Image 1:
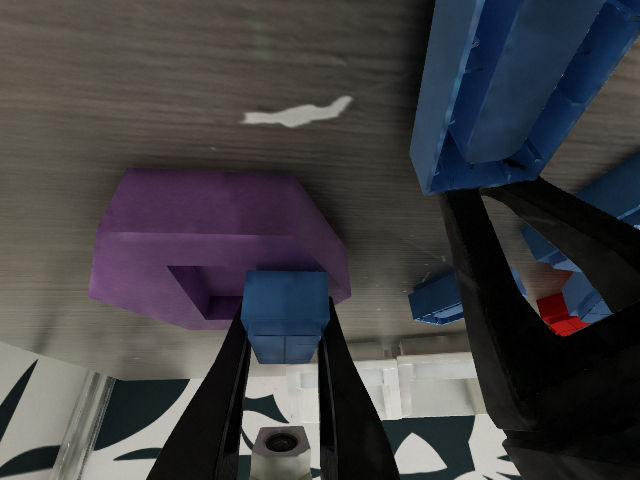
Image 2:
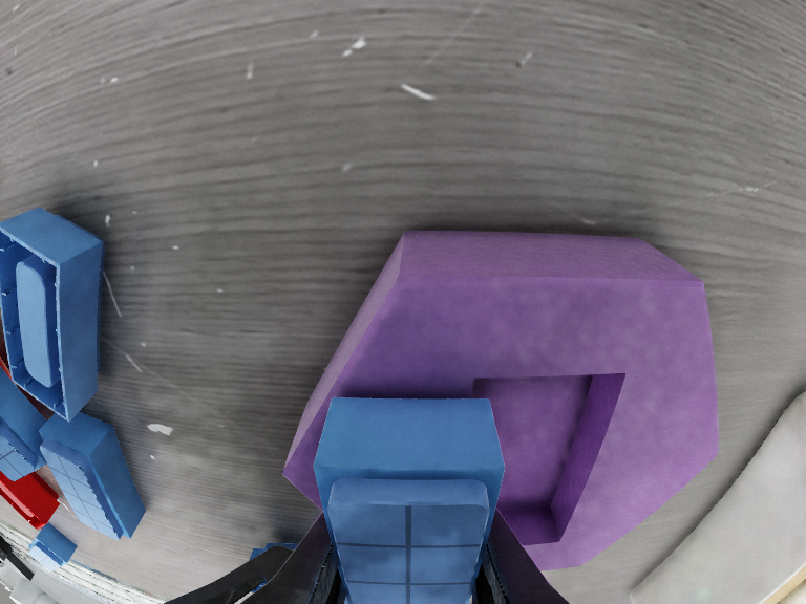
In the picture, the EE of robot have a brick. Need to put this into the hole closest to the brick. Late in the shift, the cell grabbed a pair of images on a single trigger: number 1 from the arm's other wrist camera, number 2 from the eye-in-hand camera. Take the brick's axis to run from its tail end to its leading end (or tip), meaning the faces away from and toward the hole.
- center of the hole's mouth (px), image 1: (226,298)
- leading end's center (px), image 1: (286,300)
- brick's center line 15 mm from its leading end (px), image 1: (285,331)
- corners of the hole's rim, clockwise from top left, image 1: (166,265), (255,266), (265,319), (205,319)
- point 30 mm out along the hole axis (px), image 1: (216,364)
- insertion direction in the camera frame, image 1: [-0.04, -0.83, 0.55]
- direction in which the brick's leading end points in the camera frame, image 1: [-0.03, -0.84, 0.54]
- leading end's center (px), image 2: (410,497)
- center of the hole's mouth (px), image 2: (528,481)
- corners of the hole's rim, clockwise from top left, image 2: (473,377), (626,372), (559,542), (452,549)
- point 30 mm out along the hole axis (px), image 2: (550,586)
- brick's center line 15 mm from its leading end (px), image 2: (408,547)
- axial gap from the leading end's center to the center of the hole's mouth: 2 mm
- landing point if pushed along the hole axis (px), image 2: (410,490)
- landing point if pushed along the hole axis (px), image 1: (286,295)
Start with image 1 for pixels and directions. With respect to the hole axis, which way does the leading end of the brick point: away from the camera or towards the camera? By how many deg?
towards, 1°
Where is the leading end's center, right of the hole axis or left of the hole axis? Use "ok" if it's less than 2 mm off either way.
right
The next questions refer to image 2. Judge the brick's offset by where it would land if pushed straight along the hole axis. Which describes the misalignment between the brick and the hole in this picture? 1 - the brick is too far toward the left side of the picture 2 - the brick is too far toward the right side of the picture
1
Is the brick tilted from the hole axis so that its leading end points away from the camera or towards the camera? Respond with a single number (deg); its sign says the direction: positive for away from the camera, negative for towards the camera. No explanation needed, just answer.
+1
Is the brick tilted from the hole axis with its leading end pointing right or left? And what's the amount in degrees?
left, 1°
